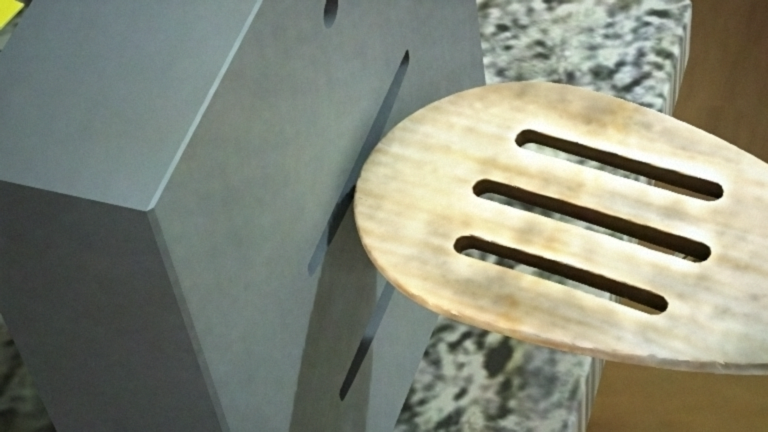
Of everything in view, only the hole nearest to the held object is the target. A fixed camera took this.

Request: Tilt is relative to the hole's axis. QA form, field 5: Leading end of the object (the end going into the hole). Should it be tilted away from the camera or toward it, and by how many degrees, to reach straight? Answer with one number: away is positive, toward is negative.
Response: -7°
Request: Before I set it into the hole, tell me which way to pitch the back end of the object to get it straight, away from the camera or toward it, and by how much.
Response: Away from the camera by 7°
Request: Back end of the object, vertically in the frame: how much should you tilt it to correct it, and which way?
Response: 4°, up
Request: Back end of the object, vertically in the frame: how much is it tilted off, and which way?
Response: 4°, down
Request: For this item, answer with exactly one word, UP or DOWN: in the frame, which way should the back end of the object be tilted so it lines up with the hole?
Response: UP
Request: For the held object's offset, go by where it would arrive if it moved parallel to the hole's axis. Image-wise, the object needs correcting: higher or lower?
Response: Lower
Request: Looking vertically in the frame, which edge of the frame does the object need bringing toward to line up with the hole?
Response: The bottom edge
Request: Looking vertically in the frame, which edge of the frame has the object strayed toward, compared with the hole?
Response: The top edge
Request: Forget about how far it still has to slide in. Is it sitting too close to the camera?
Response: Yes
